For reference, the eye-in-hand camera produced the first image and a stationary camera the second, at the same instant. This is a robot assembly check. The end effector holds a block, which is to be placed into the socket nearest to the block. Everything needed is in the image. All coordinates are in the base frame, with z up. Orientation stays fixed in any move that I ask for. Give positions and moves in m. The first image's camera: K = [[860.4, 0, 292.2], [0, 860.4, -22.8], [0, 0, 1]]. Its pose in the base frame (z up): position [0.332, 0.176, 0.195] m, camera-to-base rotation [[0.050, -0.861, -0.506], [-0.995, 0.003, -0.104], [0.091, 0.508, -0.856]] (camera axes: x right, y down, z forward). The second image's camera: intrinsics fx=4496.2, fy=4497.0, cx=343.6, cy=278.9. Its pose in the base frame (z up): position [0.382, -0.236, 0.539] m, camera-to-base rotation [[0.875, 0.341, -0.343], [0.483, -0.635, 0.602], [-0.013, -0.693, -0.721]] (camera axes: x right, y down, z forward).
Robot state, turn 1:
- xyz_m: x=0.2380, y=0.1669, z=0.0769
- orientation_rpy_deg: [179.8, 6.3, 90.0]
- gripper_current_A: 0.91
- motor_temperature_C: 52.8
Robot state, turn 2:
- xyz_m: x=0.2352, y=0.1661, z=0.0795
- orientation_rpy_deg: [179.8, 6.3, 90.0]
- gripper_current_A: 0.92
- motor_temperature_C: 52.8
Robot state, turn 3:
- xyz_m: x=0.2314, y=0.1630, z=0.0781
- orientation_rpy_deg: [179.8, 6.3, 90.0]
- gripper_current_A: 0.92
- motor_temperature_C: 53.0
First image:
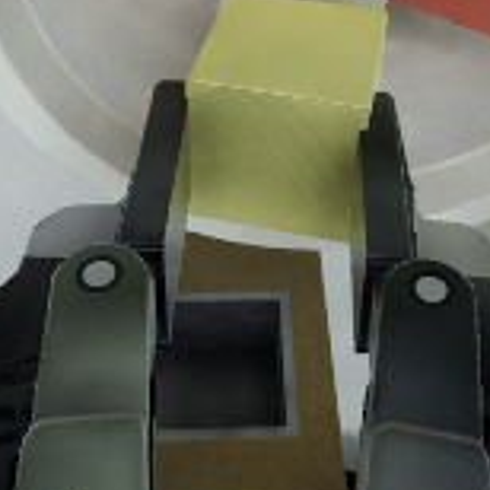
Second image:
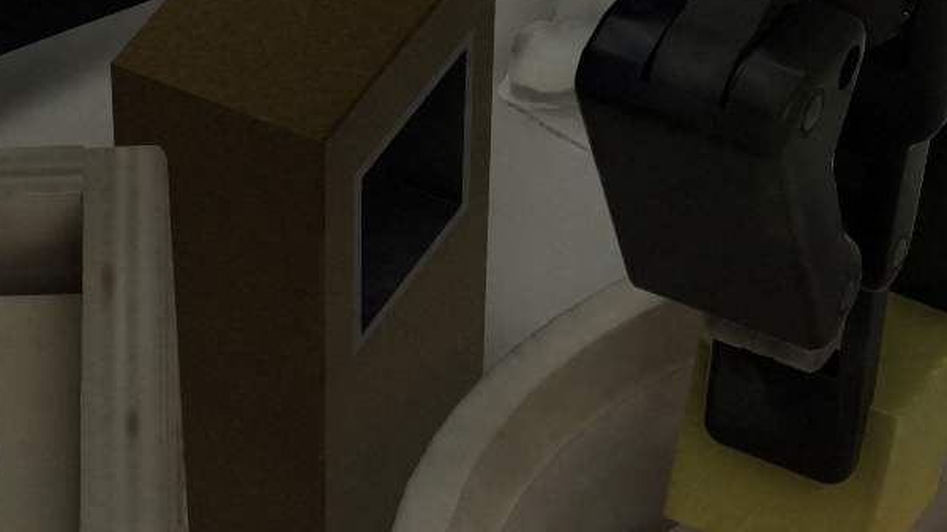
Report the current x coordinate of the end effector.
0.2314 m

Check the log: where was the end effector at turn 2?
x=0.2352, y=0.1661, z=0.0795

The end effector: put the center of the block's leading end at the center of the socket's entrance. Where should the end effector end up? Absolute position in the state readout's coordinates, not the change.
x=0.1748, y=0.1769, z=0.0768
